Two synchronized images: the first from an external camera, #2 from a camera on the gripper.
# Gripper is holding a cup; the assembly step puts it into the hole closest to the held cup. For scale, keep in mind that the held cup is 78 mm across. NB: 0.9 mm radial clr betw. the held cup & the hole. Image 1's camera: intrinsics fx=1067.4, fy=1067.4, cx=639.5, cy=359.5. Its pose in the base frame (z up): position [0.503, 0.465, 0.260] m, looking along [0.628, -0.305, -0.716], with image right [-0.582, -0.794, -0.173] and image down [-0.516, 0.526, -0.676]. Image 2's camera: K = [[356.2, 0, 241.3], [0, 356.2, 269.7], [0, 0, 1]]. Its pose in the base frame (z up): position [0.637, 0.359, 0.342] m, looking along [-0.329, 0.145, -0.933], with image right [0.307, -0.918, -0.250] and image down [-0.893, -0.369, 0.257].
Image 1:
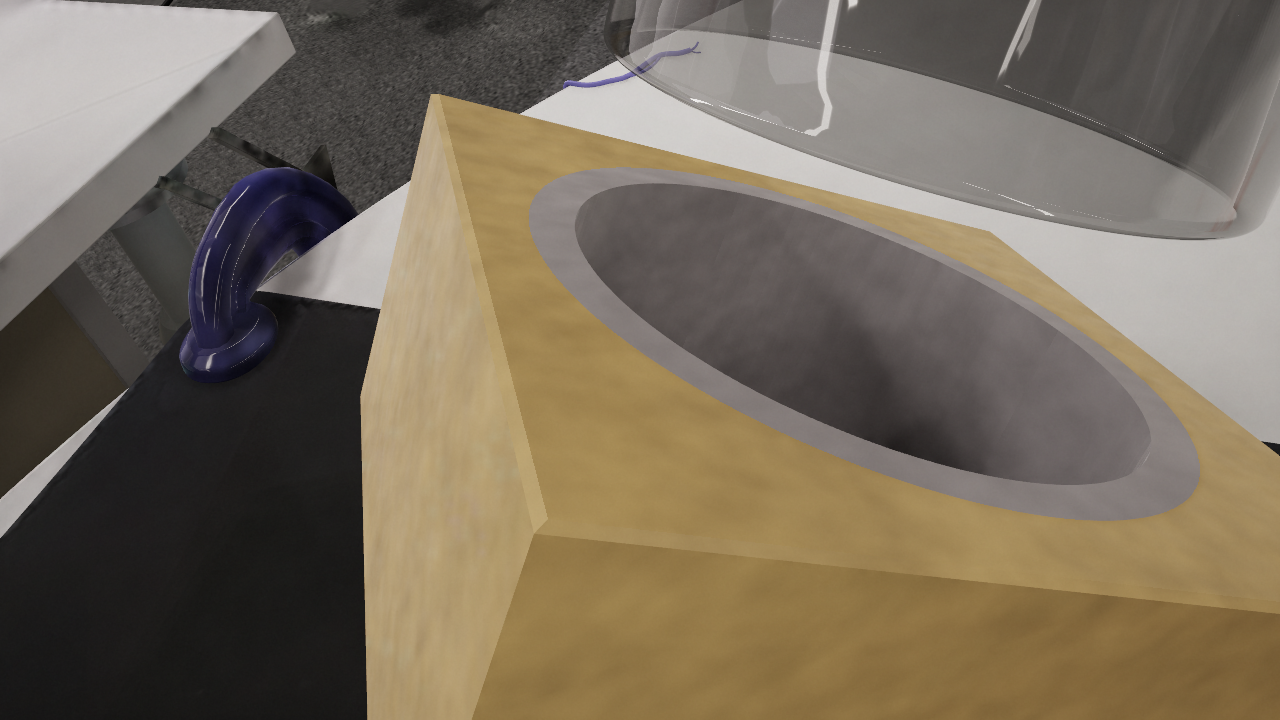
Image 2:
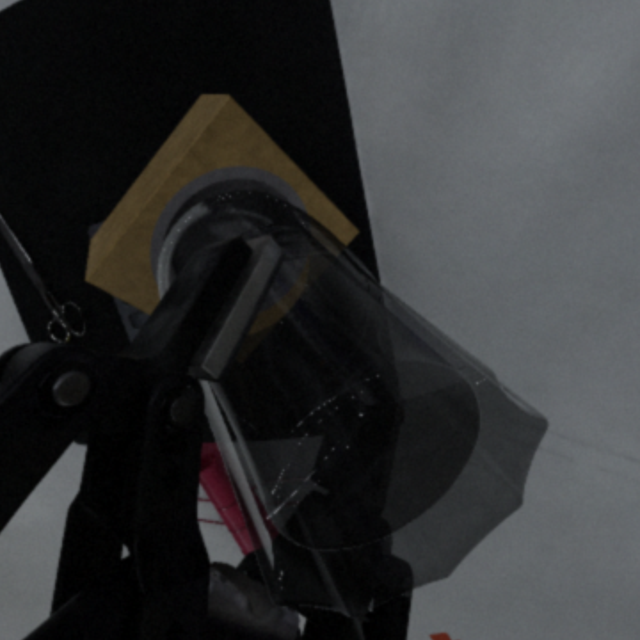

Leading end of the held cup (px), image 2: (240, 271)
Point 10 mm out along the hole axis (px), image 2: (241, 258)
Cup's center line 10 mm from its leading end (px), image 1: (946, 32)
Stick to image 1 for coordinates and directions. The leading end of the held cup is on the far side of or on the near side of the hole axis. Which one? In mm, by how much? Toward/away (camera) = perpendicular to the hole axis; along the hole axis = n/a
5.4 mm to the near side
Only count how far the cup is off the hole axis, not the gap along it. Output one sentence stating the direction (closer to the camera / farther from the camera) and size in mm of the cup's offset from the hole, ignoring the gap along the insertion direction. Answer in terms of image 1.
The cup is 5.4 mm closer to the camera.
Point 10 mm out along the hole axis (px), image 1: (889, 239)
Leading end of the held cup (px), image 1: (917, 116)
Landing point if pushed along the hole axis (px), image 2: (225, 250)
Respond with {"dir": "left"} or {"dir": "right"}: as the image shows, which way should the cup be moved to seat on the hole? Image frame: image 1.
{"dir": "right"}
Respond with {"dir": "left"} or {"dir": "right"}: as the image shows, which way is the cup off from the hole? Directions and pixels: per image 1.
{"dir": "left"}
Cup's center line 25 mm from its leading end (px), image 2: (256, 293)
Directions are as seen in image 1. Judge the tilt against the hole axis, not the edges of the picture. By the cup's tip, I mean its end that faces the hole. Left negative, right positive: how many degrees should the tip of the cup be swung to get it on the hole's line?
-5°
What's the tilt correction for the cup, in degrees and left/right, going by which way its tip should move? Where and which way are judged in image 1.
5° left
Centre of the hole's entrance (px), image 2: (235, 251)
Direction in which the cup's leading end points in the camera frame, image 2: [-0.27, -0.36, 0.89]
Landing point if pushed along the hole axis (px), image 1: (833, 309)
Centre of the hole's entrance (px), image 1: (859, 306)
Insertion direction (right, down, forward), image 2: [-0.31, -0.42, 0.85]
